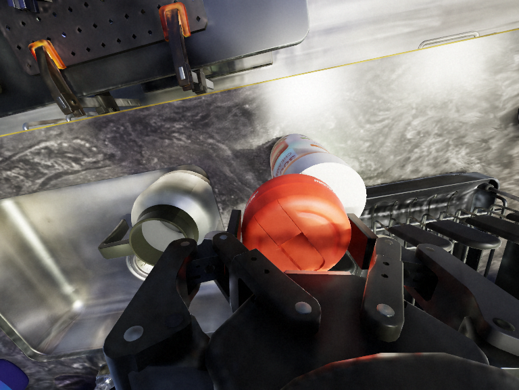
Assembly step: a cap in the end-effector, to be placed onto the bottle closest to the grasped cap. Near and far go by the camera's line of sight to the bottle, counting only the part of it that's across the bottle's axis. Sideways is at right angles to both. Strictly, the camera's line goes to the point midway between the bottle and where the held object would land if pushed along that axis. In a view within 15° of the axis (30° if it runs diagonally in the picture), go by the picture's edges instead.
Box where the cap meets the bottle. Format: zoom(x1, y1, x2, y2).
zoom(160, 120, 410, 370)
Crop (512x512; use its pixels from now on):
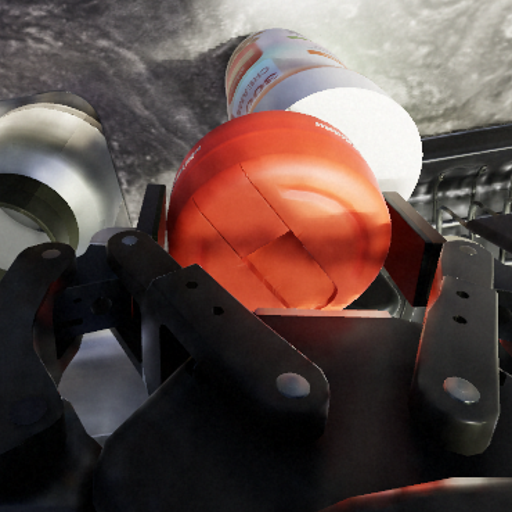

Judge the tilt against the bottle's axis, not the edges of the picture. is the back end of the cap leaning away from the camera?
yes

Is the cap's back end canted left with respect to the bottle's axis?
Yes

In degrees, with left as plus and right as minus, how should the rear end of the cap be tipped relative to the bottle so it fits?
-3°

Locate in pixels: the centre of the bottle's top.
(334, 173)

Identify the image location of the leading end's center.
(267, 201)

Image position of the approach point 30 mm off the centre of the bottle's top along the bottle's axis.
(361, 212)

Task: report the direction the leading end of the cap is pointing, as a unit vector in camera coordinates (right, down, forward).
[-0.01, -0.49, 0.87]

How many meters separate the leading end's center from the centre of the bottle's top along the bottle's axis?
0.0070 m

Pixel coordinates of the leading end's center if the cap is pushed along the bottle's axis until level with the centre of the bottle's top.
(264, 192)

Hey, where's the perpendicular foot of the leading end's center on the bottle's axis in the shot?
(340, 181)

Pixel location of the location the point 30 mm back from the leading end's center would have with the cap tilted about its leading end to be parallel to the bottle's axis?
(281, 247)
